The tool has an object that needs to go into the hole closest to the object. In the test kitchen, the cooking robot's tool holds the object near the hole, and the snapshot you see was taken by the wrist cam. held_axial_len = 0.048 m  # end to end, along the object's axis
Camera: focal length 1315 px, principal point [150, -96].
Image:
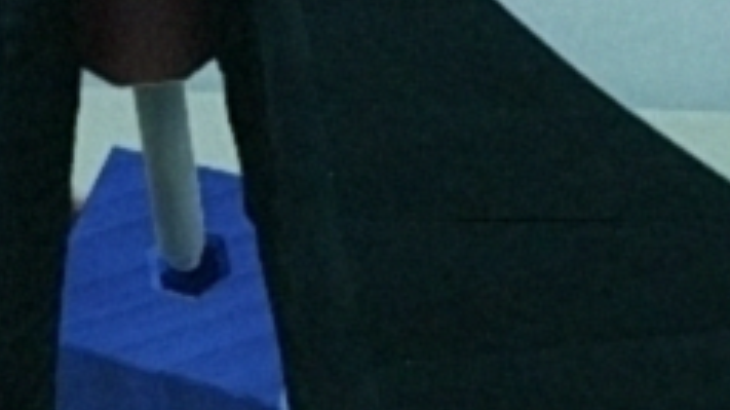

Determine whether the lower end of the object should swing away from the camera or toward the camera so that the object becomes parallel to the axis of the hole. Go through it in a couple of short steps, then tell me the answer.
Lower end at [184, 264]
20 mm back along its center line: [157, 81]
If it were straight, that would be at [159, 110]
The difference has a component of 31.1 px away from the camera
At about 9.63 px/mm, that's 31.1 / 9.63 = 3.2 mm
Its rear end leans asin(3.2 / 20) = 9° that way, so its lower end points toward the camera
Answer: away
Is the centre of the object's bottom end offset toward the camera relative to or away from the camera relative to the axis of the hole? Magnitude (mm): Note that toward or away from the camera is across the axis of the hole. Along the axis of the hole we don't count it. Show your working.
Lower end at [184, 264], hole at [189, 262]
Gap along the axis ≈ 4.8 mm
Pushed straight in, it lands at [190, 295]
Its miss has a component of 33.0 px toward the camera
Scale that way ≈ 9.56 px/mm
Offset = 33.0 / 9.56 = 3.5 mm
Answer: toward, 3.5 mm
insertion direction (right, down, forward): [0.11, 0.76, 0.64]
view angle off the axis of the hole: 35°
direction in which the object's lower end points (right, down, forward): [0.12, 0.86, 0.50]
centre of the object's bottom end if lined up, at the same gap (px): [184, 230]
